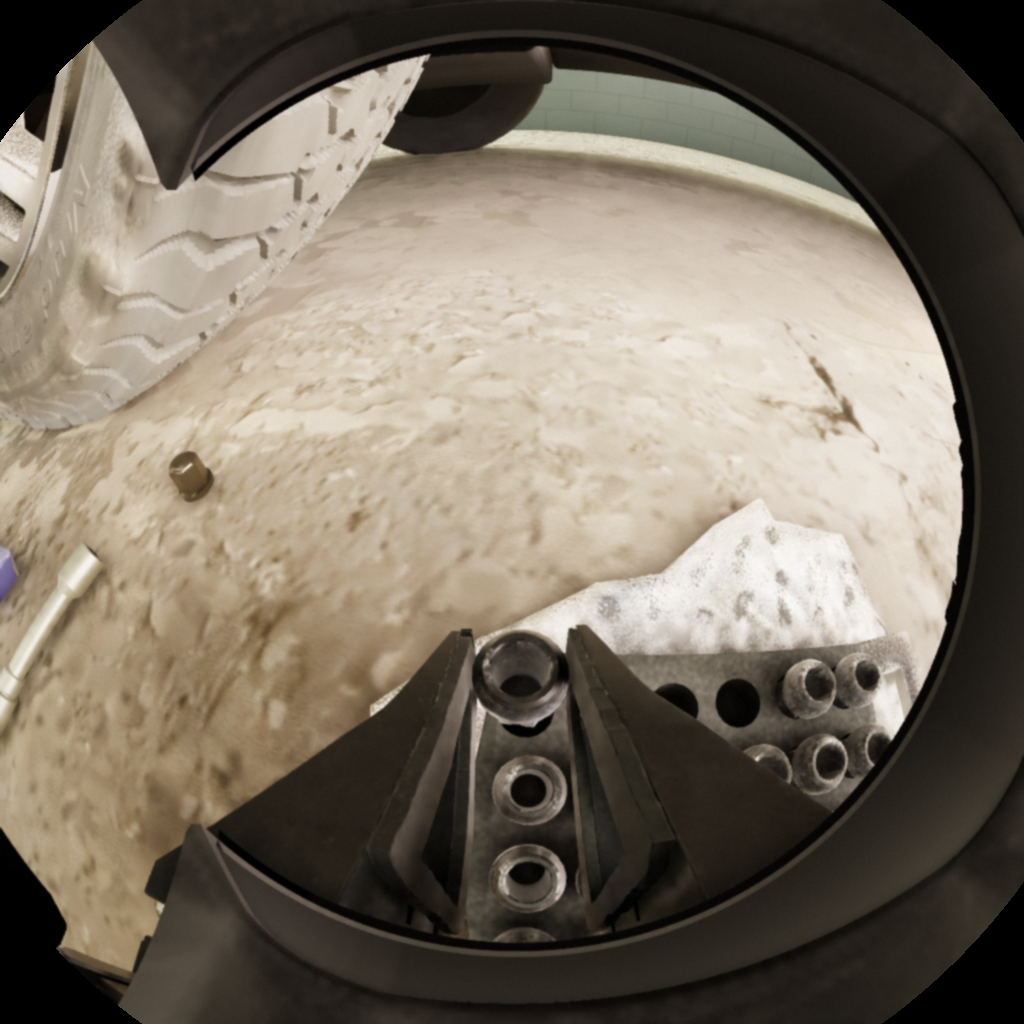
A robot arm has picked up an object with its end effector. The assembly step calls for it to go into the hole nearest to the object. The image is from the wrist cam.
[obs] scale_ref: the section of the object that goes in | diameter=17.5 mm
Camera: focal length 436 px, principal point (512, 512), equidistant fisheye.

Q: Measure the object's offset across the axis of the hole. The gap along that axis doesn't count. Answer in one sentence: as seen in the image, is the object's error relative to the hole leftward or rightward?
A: Its error is leftward.
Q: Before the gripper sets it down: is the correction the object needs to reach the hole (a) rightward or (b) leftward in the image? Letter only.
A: a
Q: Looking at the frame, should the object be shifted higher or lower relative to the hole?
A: Higher
